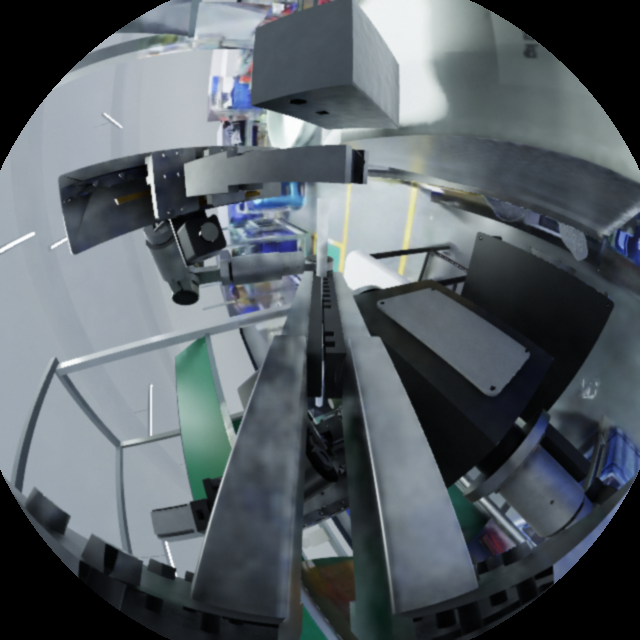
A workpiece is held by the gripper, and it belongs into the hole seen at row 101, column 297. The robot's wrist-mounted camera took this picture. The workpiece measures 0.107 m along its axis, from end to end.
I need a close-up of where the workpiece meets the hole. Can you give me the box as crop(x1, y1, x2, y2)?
crop(190, 70, 450, 330)
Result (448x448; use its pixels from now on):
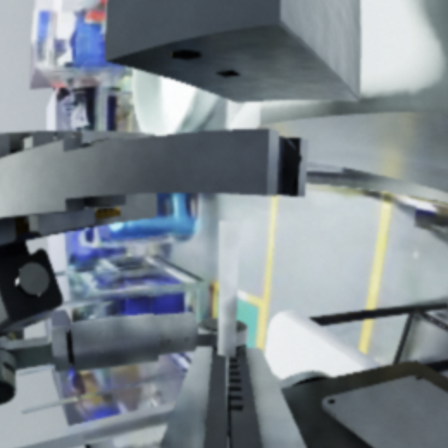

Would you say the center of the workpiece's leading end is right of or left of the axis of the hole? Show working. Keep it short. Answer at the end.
Leading end at [229, 221], hole at [185, 54]
Gap along the axis ≈ 34.8 mm
Pushed straight in, it lands at [233, 53]
Its miss has a component of 47.5 px right
Scale that way ≈ 5.37 px/mm
Offset = 47.5 / 5.37 = 8.8 mm
Answer: Right

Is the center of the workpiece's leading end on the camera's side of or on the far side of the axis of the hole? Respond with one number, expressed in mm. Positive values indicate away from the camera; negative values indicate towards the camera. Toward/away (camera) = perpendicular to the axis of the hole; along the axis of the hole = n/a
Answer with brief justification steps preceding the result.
Leading end at [229, 221], hole at [185, 54]
Gap along the axis ≈ 34.8 mm
Pushed straight in, it lands at [233, 53]
Its miss has a component of 1.3 px towards the camera
Scale that way ≈ 1.56 px/mm
Offset = 1.3 / 1.56 = 0.8 mm
Answer: -0.8

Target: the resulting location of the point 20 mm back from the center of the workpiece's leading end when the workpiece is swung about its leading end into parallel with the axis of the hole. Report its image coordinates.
[227, 317]
